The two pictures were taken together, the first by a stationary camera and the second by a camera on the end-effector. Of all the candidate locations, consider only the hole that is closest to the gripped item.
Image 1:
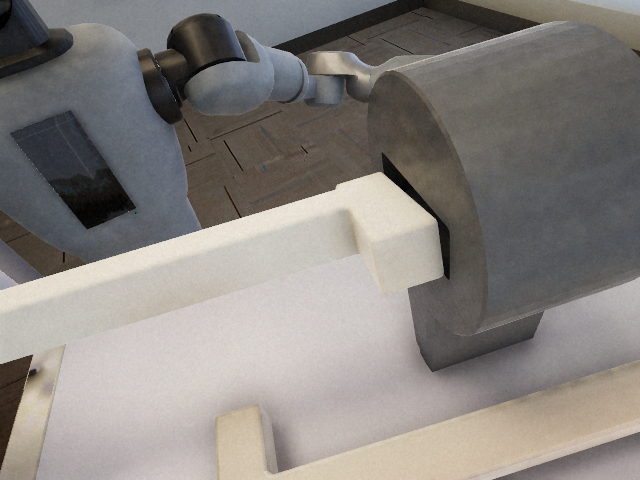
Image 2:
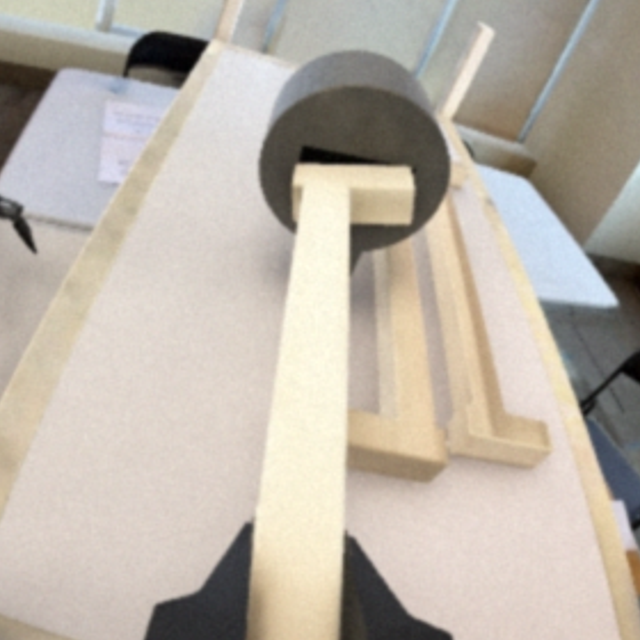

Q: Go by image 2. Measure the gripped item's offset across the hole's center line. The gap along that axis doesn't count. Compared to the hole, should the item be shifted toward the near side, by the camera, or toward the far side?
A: Toward the near side, 2.3 mm.
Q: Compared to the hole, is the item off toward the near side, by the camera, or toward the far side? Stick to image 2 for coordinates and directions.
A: Toward the far side, 2.3 mm.
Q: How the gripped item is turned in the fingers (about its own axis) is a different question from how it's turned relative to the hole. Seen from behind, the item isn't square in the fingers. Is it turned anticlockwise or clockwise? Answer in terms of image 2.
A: anticlockwise
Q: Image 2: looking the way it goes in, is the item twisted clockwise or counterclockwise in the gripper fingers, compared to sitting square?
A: counterclockwise
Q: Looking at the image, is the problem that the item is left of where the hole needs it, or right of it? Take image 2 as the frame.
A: It's left of it.
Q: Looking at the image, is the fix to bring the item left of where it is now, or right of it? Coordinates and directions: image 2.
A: The fix is to bring it right.
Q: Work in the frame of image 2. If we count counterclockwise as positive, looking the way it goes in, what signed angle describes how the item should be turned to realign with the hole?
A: -12°
